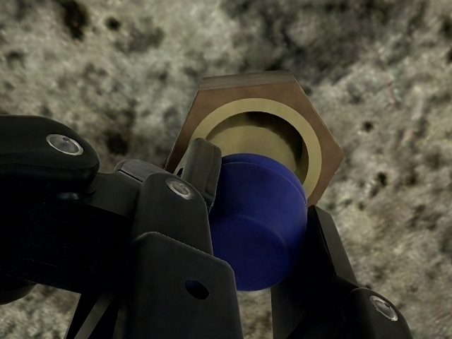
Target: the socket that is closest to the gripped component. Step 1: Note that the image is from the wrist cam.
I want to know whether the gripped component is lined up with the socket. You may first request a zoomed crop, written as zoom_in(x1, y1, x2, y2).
zoom_in(110, 60, 380, 330)
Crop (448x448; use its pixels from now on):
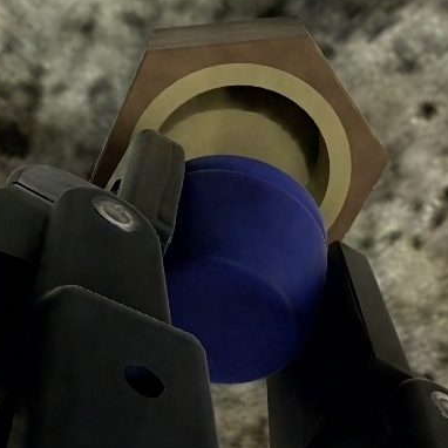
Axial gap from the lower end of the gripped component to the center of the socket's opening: 12.7 mm

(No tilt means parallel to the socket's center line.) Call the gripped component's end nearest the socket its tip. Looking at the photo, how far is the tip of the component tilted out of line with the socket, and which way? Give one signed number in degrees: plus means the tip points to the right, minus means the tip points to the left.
13°

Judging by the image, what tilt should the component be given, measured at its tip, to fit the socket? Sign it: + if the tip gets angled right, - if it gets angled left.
-13°

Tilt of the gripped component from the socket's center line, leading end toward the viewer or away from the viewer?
Toward

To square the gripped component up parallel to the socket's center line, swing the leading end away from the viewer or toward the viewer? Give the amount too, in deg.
Away, 13°
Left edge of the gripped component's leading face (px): (148, 219)
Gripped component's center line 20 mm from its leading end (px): (210, 313)
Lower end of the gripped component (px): (234, 225)
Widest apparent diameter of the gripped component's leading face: 182 px
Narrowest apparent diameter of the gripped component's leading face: 137 px
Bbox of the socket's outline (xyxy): [146, 84, 329, 254]
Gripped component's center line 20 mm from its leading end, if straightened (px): (239, 289)

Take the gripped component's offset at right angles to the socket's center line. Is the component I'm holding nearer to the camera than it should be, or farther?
It's farther than it should be.

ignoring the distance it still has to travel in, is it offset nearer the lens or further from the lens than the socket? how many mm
further from the lens, 3.8 mm
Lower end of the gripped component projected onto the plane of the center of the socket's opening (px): (232, 194)
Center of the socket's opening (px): (237, 174)
